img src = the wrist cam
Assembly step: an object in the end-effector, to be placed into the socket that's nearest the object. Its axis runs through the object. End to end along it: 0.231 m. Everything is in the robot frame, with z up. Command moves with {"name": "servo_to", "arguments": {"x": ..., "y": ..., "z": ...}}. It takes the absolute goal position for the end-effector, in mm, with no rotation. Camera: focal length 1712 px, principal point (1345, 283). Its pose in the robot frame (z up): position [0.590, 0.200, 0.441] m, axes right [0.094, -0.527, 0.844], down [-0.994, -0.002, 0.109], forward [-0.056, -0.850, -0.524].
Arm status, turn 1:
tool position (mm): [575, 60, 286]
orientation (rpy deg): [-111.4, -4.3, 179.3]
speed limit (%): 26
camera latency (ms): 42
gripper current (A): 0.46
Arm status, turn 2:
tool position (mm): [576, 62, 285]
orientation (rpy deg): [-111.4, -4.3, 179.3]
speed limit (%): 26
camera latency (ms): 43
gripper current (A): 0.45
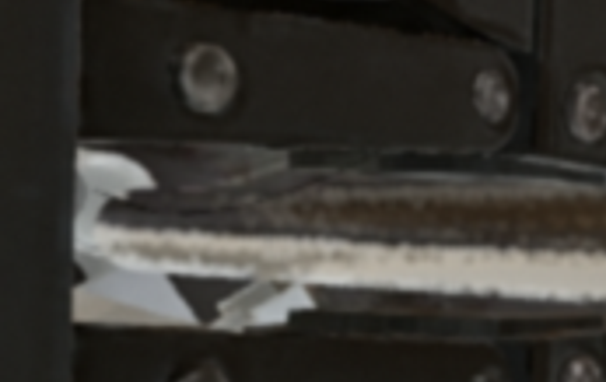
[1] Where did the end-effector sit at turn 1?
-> [575, 60, 286]
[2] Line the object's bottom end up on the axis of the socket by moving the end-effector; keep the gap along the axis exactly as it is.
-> {"name": "servo_to", "arguments": {"x": 579, "y": 57, "z": 285}}
